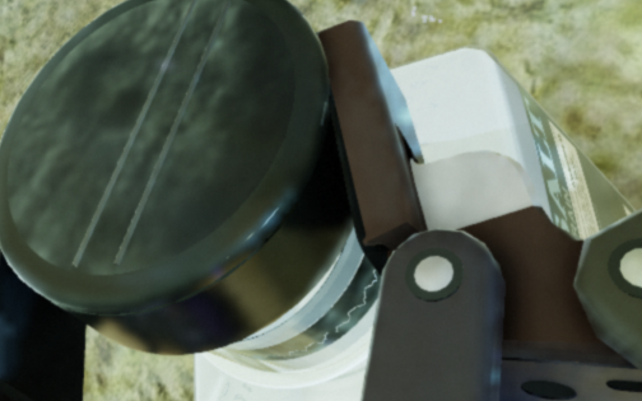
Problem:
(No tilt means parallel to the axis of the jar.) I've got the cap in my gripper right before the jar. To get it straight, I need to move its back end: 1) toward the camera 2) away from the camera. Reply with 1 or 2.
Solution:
2

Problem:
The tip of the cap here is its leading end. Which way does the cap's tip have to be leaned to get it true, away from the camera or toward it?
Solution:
Toward

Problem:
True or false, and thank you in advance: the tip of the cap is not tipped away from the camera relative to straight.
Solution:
False

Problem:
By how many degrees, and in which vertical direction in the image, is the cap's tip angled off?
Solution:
14° down
